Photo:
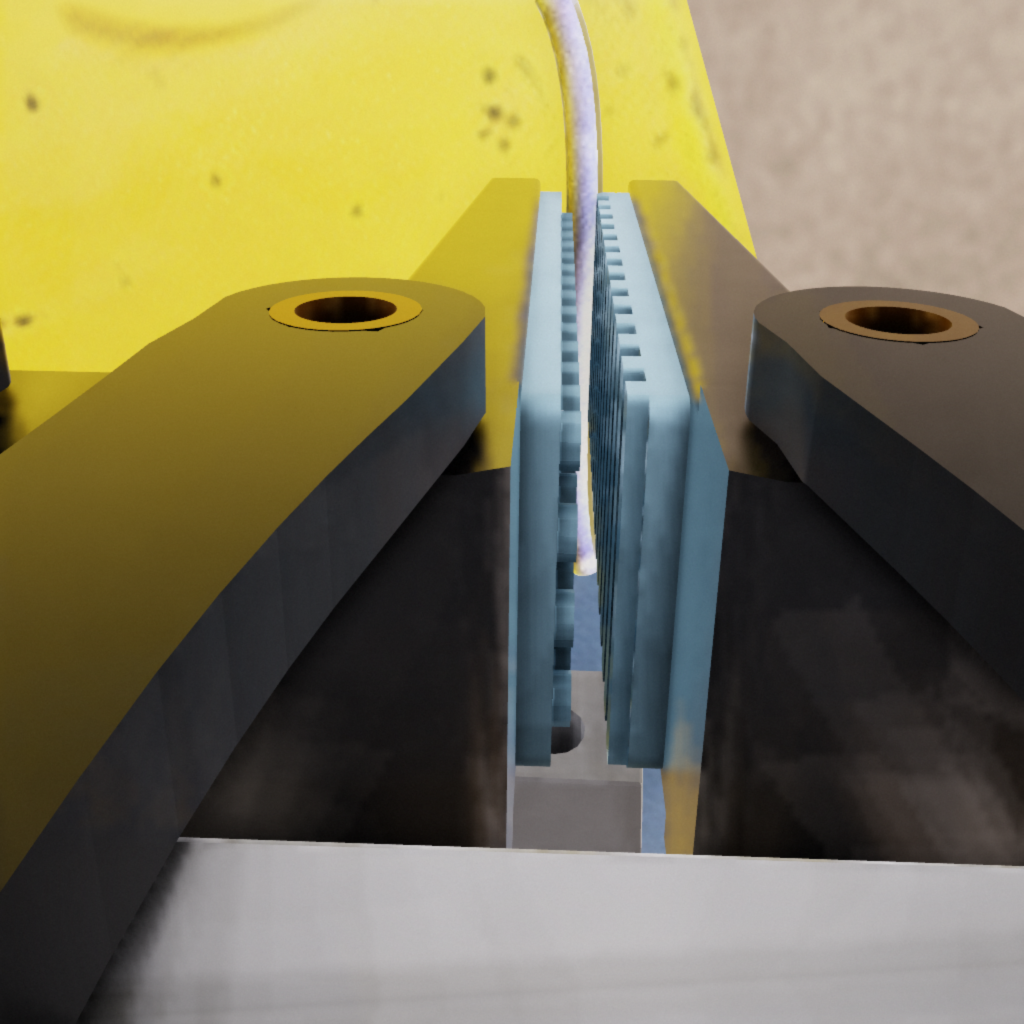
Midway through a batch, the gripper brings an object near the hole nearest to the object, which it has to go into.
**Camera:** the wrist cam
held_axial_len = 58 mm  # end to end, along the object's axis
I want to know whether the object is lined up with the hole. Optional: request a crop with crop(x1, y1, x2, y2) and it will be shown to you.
crop(330, 330, 910, 910)
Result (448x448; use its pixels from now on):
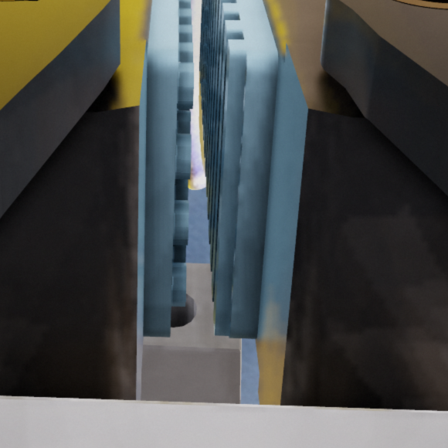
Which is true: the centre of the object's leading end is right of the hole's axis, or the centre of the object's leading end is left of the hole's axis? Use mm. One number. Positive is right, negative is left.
5
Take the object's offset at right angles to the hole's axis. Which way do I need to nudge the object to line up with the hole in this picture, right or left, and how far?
Left, 5 mm
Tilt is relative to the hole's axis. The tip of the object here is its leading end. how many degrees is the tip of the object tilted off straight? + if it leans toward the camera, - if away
+12°
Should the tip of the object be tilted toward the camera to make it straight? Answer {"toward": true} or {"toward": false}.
{"toward": false}
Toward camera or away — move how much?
4 mm toward the camera.
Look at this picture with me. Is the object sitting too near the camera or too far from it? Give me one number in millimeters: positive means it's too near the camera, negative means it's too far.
-4 mm
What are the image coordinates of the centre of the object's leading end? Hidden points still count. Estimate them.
(196, 186)
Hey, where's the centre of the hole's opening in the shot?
(170, 308)
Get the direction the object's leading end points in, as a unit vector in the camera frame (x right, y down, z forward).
[0.04, 0.90, 0.42]
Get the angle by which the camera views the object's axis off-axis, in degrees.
62 deg
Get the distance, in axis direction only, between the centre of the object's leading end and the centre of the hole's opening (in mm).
20 mm
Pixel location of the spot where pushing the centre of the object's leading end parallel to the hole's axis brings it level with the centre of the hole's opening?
(199, 289)
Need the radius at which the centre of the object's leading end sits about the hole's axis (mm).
6 mm
